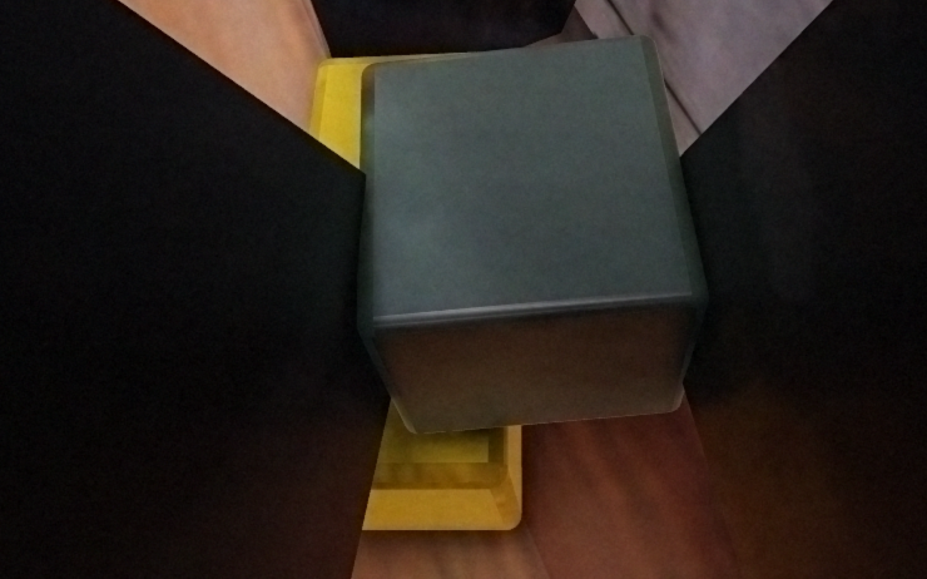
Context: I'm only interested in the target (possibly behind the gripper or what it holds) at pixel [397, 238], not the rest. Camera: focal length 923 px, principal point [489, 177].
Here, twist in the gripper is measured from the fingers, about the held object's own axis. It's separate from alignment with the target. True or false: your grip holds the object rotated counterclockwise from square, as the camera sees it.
True

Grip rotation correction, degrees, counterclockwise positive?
-2°

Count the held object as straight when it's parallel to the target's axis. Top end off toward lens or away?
away

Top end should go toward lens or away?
toward

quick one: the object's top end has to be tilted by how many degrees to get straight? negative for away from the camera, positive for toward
+2°

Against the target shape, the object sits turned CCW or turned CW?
CCW

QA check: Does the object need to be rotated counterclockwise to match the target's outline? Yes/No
No

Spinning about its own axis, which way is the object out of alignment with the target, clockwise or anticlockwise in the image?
It's out anticlockwise.

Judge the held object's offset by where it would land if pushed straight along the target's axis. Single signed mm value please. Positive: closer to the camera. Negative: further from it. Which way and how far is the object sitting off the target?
14.2

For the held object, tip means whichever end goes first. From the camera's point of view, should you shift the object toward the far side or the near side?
The far side

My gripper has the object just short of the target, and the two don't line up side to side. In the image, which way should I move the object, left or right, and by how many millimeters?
Left, 13.7 mm
